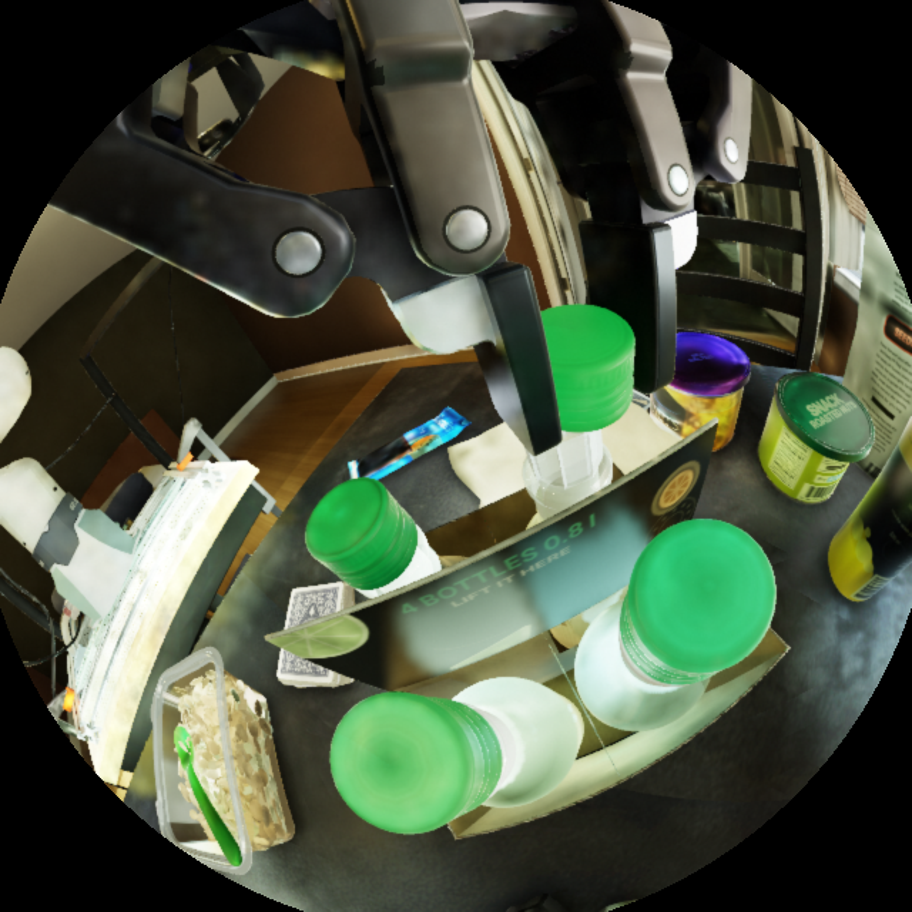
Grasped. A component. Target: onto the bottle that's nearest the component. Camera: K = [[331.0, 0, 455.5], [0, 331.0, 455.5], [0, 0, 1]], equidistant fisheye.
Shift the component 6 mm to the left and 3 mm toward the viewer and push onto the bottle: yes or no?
No. Tilt the component's back end 3.7° to the left and 8.6° away from the viewer, pivoting on its lower end. Then make that move, and slide it straight on.
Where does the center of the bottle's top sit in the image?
(557, 418)
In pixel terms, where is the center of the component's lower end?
(578, 395)
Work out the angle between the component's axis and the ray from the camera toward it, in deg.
45.2
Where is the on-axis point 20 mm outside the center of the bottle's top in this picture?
(539, 344)
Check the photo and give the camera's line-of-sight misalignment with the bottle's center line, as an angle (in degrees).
50.2
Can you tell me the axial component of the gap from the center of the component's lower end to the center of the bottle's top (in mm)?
4
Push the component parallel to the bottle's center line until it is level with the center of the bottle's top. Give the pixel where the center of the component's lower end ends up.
(580, 406)
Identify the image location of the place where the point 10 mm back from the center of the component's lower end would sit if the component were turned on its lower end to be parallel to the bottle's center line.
(572, 358)
